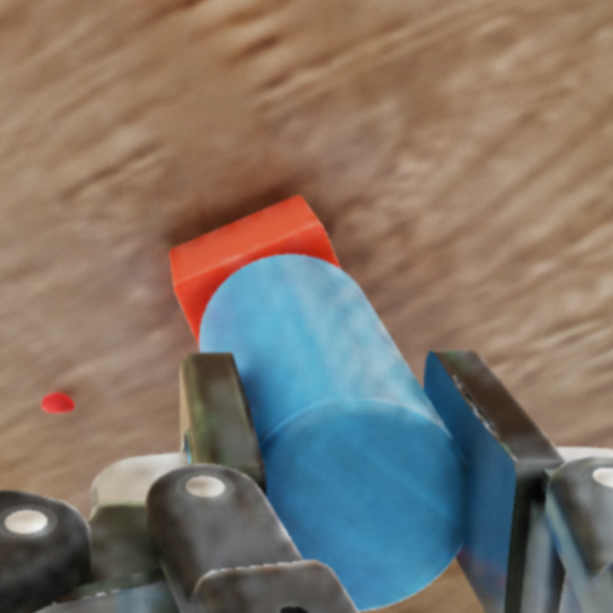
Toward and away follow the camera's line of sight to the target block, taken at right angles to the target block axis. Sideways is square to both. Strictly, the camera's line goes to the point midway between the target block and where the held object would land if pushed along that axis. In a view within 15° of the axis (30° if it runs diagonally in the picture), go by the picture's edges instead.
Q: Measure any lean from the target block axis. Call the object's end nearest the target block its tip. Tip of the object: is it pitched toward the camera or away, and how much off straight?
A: Toward, 4°
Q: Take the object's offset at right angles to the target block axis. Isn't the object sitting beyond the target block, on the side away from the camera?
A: No
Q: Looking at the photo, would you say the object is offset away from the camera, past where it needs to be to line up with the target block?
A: No
